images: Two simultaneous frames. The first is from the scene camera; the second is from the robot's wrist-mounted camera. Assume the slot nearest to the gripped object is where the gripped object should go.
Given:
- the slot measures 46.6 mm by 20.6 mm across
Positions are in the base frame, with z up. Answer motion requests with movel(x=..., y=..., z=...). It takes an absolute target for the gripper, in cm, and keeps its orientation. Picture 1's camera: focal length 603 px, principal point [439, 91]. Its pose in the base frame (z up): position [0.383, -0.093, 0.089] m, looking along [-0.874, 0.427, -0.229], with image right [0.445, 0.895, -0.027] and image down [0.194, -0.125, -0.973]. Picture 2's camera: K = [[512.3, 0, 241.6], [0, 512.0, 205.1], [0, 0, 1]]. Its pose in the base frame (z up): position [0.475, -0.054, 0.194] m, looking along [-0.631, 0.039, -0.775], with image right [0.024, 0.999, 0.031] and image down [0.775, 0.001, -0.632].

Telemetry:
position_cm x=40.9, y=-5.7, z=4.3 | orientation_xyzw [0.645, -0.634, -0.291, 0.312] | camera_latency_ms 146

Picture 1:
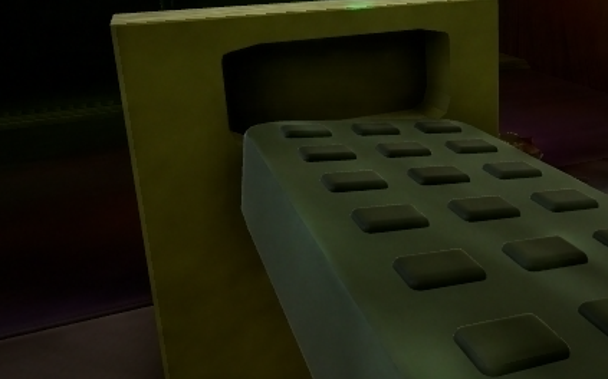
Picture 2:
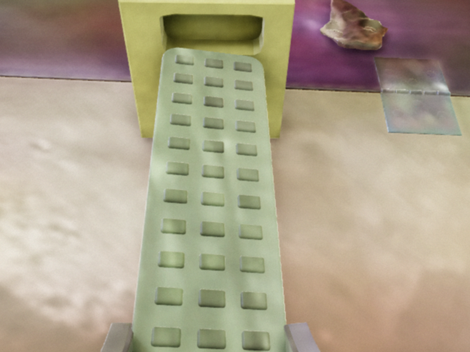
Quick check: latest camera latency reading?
146 ms

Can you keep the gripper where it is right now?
movel(x=40.9, y=-5.7, z=4.3)

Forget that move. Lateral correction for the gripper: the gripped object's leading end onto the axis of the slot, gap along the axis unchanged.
movel(x=40.9, y=-5.6, z=5.8)
